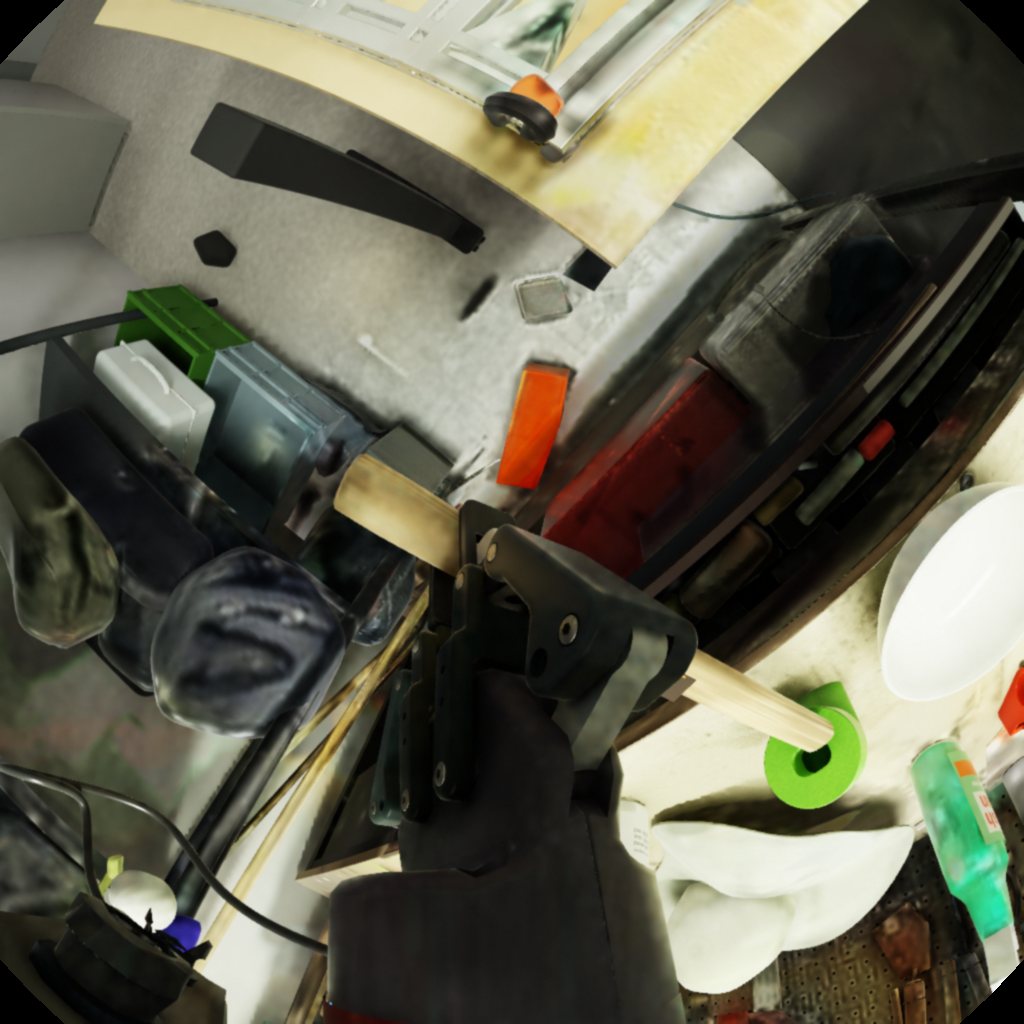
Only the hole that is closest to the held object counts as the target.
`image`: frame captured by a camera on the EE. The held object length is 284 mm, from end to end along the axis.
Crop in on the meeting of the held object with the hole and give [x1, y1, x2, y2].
[740, 660, 900, 820]
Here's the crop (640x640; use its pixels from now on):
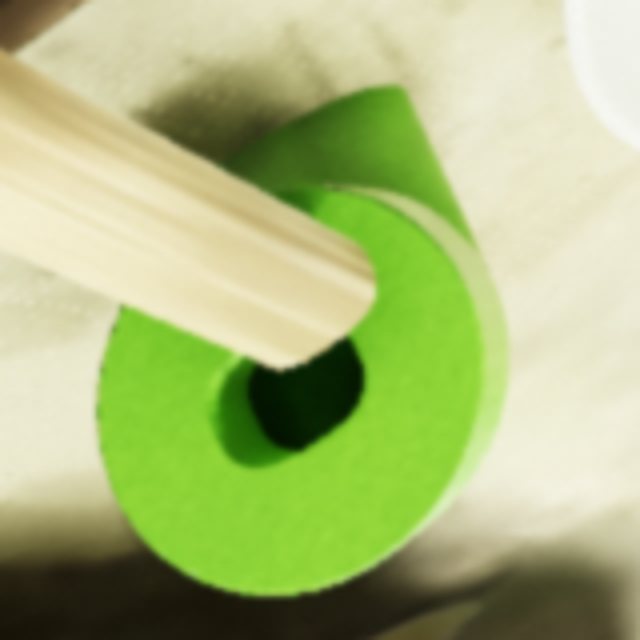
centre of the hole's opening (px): [284, 392]

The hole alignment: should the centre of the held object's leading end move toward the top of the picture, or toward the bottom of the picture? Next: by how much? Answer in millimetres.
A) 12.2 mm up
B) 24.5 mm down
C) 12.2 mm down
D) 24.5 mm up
C

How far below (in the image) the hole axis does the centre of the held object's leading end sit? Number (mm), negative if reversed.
-12.2

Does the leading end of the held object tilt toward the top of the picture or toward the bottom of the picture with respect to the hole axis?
down

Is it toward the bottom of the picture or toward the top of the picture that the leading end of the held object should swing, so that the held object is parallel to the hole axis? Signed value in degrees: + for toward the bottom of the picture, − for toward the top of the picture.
-20
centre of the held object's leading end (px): [314, 305]

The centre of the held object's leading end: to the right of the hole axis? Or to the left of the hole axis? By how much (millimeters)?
right, 7.8 mm
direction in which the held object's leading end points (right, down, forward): [0.85, 0.51, 0.15]

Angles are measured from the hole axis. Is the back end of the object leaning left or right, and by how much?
Left, 14°

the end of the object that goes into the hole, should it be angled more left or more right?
left
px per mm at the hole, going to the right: 6.2
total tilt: 25°
